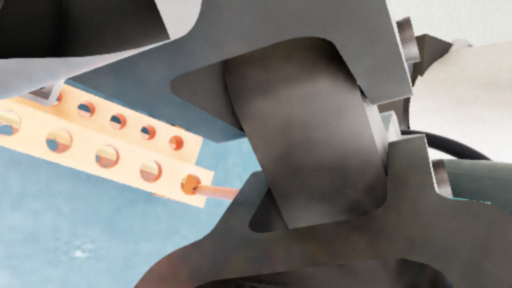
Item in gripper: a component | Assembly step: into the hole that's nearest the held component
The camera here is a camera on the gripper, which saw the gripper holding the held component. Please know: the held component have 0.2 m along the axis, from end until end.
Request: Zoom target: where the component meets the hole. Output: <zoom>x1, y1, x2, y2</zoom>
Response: <zoom>130, 140, 230, 240</zoom>
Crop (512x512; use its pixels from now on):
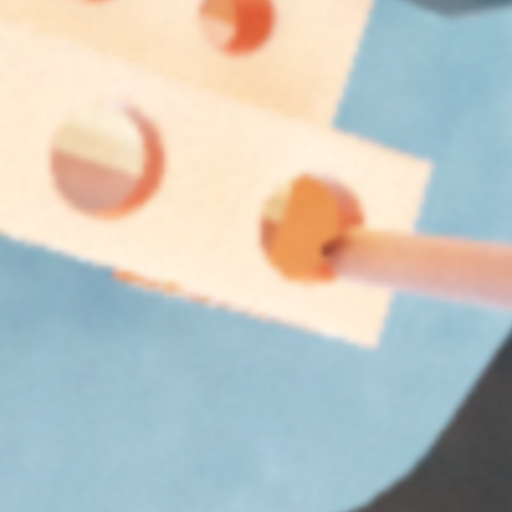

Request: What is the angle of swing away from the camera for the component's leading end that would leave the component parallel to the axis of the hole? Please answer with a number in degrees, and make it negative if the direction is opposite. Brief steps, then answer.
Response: If it were straight, the component would be seen about 22° from end-on
It's seen about 18° from end-on
Its rear end leans 22 - 18 = 4° toward the camera, so its leading end points away from the camera
Answer: -4

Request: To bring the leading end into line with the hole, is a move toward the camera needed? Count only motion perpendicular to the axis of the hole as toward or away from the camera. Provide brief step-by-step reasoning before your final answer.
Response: Leading end at [331, 251], hole at [313, 227]
Gap along the axis ≈ 16.5 mm
Pushed straight in, it lands at [278, 242]
Its miss has a component of 31.8 px toward the camera
Scale that way ≈ 8.28 px/mm
Offset = 31.8 / 8.28 = 3.8 mm
Answer: No

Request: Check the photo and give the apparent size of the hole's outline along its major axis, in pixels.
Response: 110 px

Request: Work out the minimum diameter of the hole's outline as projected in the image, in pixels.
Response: 102 px

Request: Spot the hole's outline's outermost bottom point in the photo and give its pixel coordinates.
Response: [303, 282]

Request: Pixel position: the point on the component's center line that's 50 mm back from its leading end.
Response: [506, 277]

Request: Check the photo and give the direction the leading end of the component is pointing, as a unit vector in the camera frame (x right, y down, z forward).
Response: [-0.43, 0.04, 0.90]
